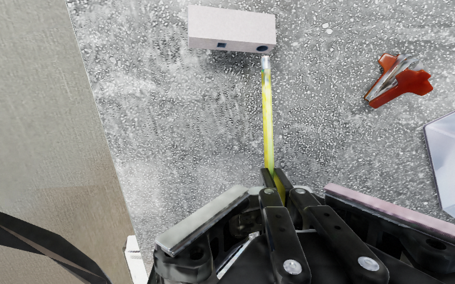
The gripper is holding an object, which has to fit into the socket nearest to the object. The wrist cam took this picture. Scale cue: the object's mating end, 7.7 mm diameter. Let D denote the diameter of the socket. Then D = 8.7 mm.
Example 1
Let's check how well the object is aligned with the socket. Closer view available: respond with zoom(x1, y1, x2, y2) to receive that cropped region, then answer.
zoom(220, 20, 320, 120)
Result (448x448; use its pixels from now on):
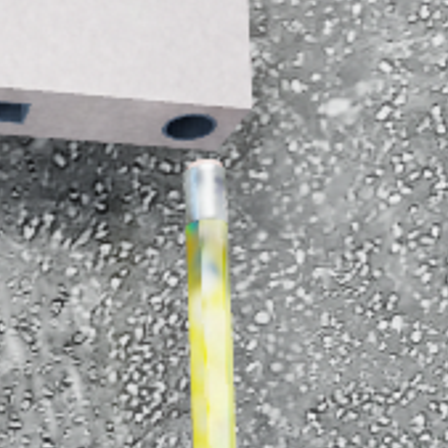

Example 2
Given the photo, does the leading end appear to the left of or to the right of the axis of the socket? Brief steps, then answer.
Leading end at (202, 165), socket at (189, 127)
Gap along the axis ≈ 8.4 mm
Pushed straight in, it lands at (200, 120)
Its miss has a component of 11.7 px to the right
Scale that way ≈ 5.5 px/mm
Offset = 11.7 / 5.5 = 2.1 mm
=> right

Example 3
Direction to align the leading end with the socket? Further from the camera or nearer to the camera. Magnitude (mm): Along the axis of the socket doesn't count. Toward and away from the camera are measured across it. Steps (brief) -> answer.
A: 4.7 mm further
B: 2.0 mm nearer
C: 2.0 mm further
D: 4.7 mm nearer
Leading end at (202, 165), socket at (189, 127)
Gap along the axis ≈ 8.4 mm
Pushed straight in, it lands at (200, 120)
Its miss has a component of 5.2 px nearer to the camera
Scale that way ≈ 2.65 px/mm
Offset = 5.2 / 2.65 = 2.0 mm
=> C

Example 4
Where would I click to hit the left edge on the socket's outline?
(165, 130)

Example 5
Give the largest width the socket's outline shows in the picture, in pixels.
48

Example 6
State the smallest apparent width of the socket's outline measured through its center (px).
23

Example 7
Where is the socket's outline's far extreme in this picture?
(189, 138)

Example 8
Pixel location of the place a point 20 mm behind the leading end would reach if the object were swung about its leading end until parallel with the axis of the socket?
(206, 271)

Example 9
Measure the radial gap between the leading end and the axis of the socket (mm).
2.9
